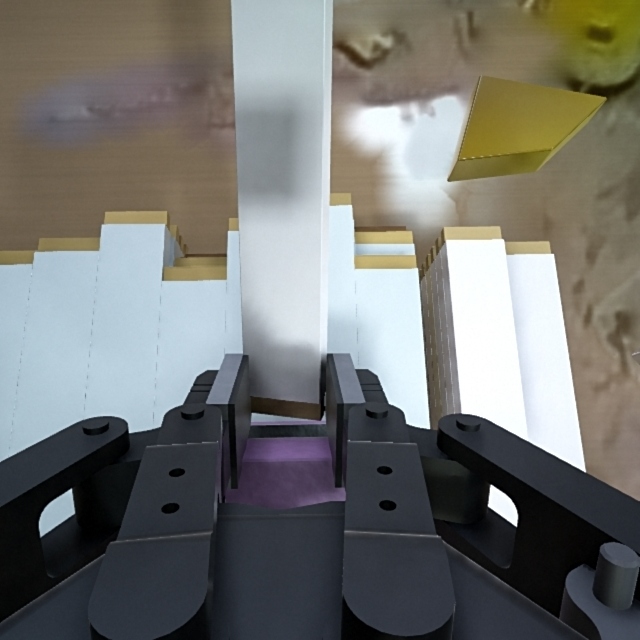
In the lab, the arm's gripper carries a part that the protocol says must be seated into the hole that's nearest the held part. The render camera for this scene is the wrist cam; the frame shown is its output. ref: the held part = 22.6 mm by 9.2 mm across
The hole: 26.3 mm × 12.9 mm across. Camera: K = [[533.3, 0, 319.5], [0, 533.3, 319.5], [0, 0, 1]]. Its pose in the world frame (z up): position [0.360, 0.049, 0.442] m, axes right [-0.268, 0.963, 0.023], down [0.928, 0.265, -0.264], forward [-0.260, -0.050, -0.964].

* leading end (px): [285, 413]
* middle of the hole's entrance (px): [286, 430]
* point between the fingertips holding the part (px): [288, 393]
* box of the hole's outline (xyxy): [240, 423, 331, 438]
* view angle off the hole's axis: 73 deg
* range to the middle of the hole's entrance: 16.4 cm
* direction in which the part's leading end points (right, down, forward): [-0.01, 0.95, 0.31]
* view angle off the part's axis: 62 deg
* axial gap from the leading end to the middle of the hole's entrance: 0.0054 m
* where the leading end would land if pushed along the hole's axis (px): [286, 431]
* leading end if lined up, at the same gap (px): [286, 413]

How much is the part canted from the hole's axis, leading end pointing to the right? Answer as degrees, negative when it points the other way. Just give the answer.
0

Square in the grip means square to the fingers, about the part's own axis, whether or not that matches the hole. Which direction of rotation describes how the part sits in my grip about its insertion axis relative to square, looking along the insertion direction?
Clockwise

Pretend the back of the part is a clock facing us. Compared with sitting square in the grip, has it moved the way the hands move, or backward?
It has moved the way the hands move, 15°.

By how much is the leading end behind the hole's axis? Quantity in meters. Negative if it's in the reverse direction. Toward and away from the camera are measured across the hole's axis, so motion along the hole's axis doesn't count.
-0.0002

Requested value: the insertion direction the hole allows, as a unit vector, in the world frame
[0.90, 0.27, -0.35]

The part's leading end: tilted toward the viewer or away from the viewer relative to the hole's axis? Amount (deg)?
away, 13 deg

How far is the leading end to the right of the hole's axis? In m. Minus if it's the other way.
-0.0002

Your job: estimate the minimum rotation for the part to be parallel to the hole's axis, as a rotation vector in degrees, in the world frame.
[4, -12, 1]

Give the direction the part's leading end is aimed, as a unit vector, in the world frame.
[0.81, 0.23, -0.55]

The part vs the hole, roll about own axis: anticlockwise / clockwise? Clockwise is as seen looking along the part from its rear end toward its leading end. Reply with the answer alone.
clockwise

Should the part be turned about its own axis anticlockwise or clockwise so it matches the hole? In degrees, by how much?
anticlockwise, 14 deg

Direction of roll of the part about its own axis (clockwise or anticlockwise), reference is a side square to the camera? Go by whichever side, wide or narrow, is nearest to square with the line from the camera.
clockwise
